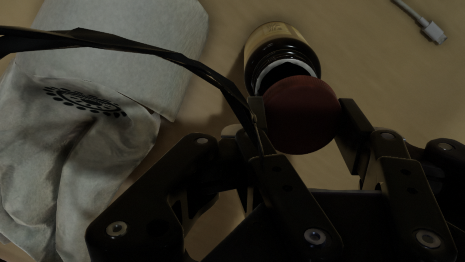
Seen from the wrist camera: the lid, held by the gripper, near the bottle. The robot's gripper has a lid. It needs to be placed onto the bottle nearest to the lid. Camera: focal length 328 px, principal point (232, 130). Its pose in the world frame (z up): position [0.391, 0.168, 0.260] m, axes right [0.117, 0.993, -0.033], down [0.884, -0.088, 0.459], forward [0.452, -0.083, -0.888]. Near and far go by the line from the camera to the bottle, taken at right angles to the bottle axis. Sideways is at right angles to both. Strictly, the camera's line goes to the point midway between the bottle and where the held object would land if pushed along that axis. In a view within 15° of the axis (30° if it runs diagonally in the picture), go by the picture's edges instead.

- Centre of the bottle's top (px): (286, 90)
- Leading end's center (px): (297, 111)
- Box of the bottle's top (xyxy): [255, 59, 318, 118]
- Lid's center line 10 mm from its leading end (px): (300, 122)
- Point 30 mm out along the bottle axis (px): (293, 112)
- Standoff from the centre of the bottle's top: 16 mm
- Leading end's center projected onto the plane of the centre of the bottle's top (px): (293, 99)
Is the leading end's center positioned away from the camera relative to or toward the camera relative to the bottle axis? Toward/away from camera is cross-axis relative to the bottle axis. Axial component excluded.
Away
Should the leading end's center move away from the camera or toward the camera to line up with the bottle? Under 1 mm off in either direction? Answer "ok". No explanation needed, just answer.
Toward
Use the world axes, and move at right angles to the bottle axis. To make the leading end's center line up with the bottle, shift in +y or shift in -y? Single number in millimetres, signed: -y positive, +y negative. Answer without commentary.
3
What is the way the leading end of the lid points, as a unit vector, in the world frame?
[-0.12, 0.01, -0.99]
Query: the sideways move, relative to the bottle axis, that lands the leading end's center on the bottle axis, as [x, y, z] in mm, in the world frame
[-6.2, -3.4, 0.0]
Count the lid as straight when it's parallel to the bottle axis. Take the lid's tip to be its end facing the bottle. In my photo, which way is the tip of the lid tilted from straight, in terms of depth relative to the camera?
Toward the camera
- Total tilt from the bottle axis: 7 degrees
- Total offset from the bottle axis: 7 mm
